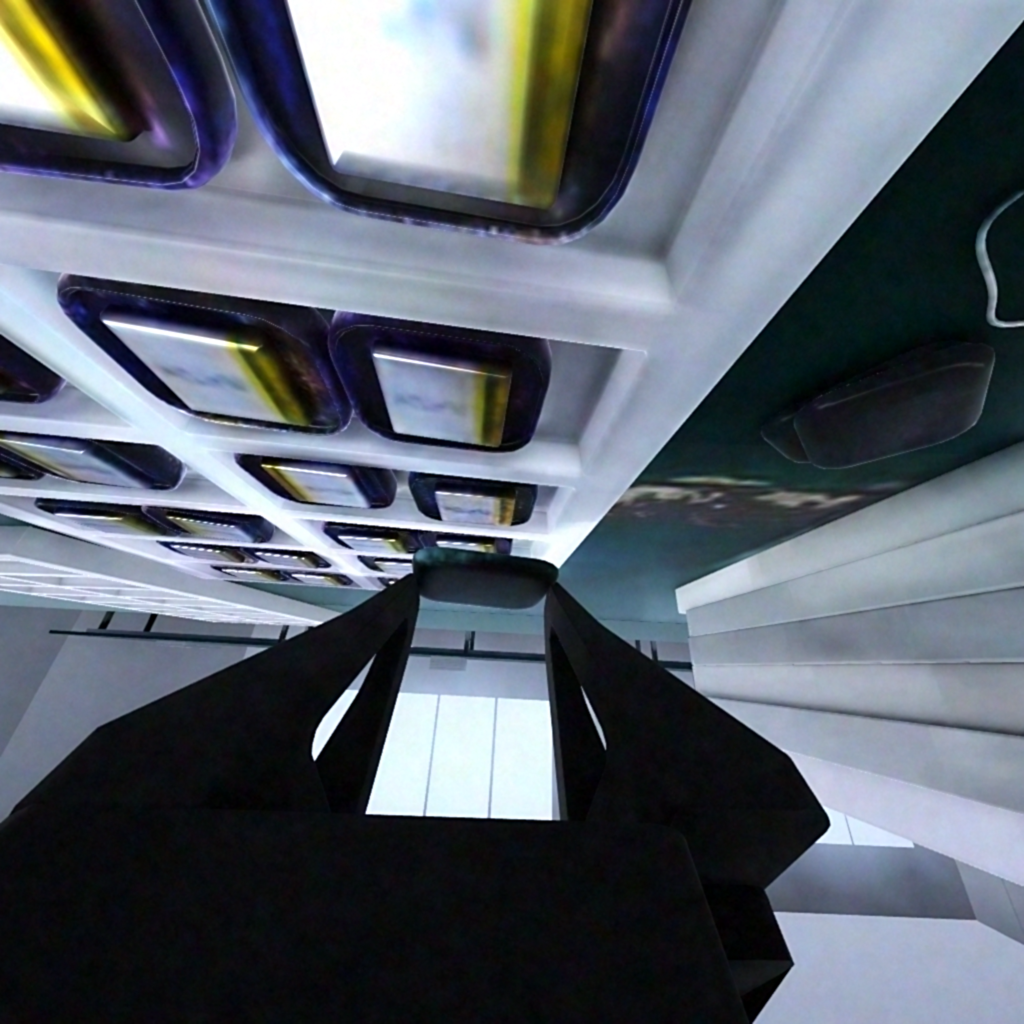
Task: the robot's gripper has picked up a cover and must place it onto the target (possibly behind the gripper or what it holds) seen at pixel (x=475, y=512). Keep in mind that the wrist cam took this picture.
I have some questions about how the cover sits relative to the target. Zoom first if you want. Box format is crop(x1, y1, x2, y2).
crop(360, 410, 600, 650)
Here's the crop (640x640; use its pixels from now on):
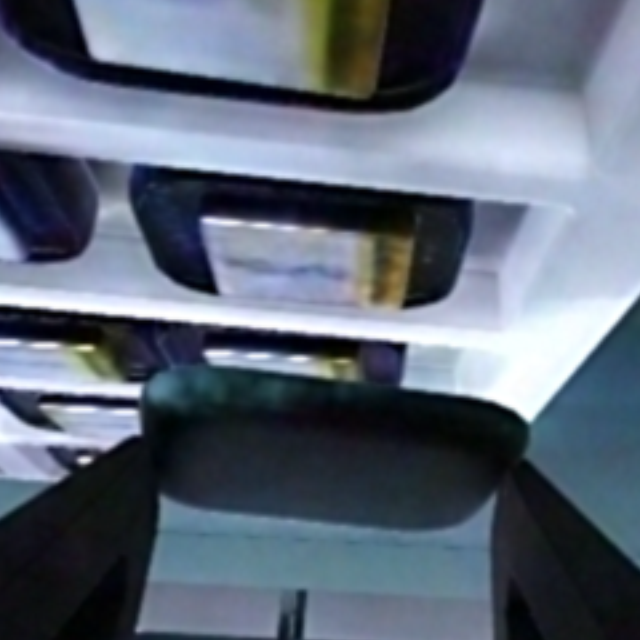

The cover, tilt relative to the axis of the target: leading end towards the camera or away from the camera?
away

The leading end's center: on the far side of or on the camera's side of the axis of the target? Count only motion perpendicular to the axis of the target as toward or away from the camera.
camera's side

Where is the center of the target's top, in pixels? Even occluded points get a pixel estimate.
[307, 272]

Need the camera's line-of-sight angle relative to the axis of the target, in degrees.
66

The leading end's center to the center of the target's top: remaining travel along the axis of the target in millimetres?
27.4 mm

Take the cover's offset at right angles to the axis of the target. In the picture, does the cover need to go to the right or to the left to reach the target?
It needs to go to the left.

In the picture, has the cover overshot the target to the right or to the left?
It has overshot to the right.

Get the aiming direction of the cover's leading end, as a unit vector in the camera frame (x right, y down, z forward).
[0.03, -0.82, 0.57]

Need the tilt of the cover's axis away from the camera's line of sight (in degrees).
66

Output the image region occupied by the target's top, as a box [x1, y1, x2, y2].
[193, 221, 416, 314]

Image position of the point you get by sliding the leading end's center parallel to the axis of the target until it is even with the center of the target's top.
[346, 254]

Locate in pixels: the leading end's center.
[329, 450]

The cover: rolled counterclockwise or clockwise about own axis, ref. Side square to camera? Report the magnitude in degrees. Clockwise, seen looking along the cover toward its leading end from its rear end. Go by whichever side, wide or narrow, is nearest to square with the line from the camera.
6° clockwise

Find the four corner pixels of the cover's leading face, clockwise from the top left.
[136, 352], [556, 405], [466, 521], [143, 487]

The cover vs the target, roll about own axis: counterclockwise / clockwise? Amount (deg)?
8° clockwise
